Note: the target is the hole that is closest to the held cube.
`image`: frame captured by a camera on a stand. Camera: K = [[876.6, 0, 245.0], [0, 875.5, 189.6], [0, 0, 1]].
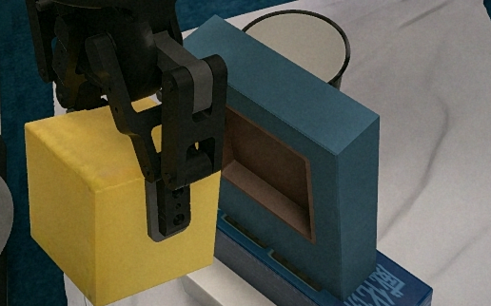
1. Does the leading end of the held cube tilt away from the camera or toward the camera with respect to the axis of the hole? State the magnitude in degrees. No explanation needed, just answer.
away, 14 degrees
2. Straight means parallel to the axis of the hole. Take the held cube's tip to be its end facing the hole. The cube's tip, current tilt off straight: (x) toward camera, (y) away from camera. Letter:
y
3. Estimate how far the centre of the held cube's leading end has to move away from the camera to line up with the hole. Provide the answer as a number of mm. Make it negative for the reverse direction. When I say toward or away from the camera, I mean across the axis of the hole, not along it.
8
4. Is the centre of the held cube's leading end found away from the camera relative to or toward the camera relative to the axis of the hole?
toward
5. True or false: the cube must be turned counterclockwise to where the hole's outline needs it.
False
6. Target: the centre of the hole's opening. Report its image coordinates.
[258, 166]
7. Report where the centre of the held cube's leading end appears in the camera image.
[179, 177]
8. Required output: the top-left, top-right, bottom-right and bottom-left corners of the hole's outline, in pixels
[201, 89], [305, 160], [312, 240], [219, 172]
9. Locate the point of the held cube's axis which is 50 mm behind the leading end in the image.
[97, 205]
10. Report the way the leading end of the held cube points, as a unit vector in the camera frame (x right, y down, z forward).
[0.78, -0.28, 0.55]
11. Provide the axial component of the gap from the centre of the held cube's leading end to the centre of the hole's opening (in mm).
41 mm
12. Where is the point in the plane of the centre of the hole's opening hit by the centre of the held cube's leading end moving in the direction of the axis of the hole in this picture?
[233, 131]
